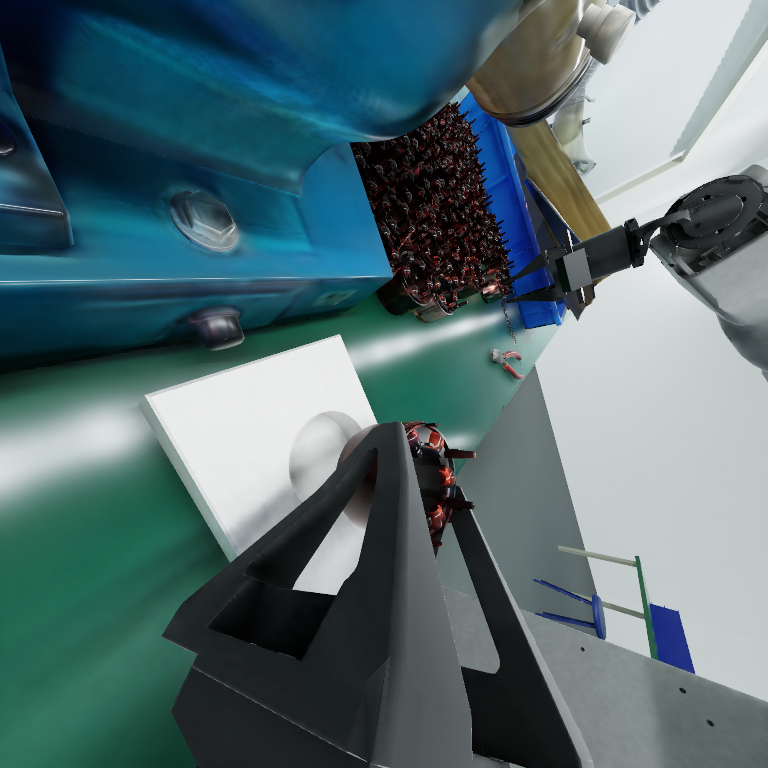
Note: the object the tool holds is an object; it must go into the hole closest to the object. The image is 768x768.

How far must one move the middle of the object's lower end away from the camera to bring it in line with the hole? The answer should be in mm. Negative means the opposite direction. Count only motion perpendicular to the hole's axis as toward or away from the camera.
-11.6
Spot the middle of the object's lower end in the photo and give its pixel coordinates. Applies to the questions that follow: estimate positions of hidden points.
[373, 474]
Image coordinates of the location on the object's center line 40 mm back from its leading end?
[443, 481]
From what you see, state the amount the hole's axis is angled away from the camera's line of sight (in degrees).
36 degrees
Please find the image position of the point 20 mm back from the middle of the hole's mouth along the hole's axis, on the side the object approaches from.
[359, 459]
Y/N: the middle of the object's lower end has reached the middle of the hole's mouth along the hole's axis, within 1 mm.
no
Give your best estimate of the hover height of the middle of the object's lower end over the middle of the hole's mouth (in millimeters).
18.1 mm
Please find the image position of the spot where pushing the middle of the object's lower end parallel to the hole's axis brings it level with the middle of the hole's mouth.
[350, 472]
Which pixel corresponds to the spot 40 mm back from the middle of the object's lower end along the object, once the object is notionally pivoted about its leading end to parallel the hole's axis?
[443, 479]
